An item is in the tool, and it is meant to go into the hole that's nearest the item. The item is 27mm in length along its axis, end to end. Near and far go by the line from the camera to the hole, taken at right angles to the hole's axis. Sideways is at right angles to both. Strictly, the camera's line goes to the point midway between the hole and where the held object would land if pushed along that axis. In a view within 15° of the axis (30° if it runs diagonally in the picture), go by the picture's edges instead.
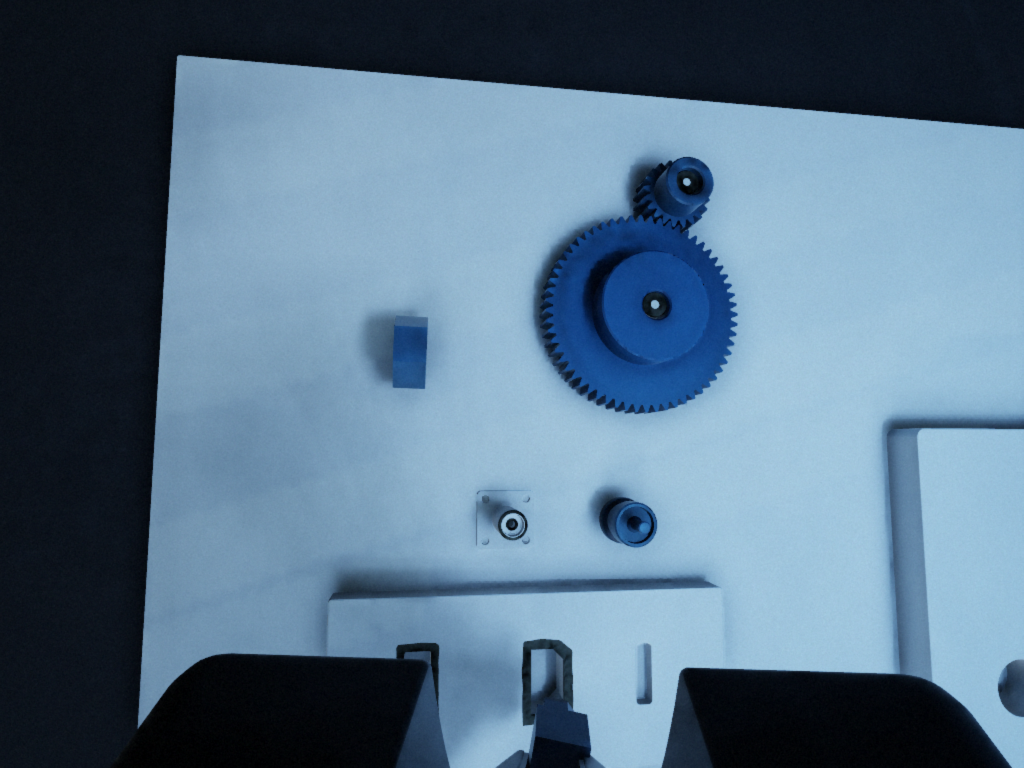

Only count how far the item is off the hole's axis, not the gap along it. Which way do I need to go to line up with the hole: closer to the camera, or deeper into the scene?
Closer to the camera.
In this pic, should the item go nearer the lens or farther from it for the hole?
Nearer
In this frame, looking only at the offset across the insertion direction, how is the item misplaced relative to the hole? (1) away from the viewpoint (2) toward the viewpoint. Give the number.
1
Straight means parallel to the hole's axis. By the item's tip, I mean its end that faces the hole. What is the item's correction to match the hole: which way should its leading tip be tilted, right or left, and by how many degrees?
Left, 11.6 degrees
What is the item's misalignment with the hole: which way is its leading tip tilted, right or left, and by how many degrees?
Right, 11.6 degrees
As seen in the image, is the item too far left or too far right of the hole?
Too far left
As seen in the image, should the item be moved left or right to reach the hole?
Right
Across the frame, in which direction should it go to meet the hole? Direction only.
right
